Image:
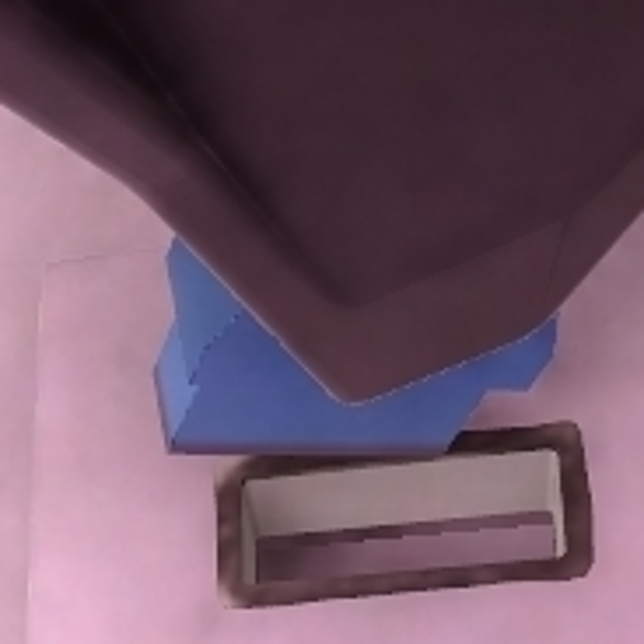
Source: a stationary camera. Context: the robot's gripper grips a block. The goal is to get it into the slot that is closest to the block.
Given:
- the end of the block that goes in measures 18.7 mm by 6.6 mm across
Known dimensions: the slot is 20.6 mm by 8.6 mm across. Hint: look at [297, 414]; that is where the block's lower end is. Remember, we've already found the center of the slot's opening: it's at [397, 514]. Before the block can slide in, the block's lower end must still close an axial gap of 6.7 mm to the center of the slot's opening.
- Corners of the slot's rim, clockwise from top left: [239, 474], [558, 441], [568, 557], [240, 586]
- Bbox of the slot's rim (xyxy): [239, 441, 568, 586]
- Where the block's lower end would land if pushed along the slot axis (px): [307, 469]
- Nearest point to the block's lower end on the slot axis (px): [392, 460]

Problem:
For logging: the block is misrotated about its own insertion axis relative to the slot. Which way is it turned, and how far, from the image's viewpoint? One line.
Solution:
counterclockwise 9 degrees

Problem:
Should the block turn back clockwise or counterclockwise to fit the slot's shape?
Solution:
clockwise

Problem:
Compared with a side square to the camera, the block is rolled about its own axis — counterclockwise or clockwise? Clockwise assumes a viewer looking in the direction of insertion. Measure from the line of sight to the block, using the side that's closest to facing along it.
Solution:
Counterclockwise

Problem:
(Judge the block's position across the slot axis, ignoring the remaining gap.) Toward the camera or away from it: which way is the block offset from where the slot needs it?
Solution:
Away

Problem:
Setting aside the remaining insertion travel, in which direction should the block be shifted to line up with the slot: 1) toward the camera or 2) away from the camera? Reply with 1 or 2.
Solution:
1

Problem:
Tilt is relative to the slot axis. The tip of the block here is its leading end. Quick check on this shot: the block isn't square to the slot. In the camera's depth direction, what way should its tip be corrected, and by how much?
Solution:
Away from the camera, 3°

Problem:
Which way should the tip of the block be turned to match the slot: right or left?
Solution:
Right

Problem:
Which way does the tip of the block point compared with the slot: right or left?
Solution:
Left
